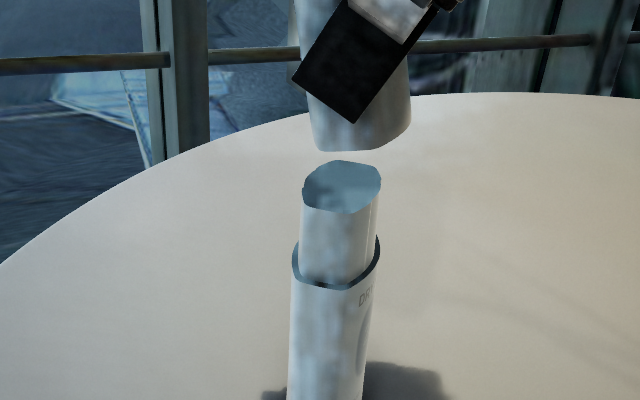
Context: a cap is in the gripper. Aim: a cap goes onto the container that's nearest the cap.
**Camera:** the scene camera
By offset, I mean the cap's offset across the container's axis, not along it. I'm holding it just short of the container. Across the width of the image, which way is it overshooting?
To the right.

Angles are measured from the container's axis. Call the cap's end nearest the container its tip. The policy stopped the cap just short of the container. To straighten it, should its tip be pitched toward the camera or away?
Its tip should be pitched away from the camera.

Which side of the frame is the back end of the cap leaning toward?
Left

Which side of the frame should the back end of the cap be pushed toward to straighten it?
Right

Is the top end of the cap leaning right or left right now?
Left
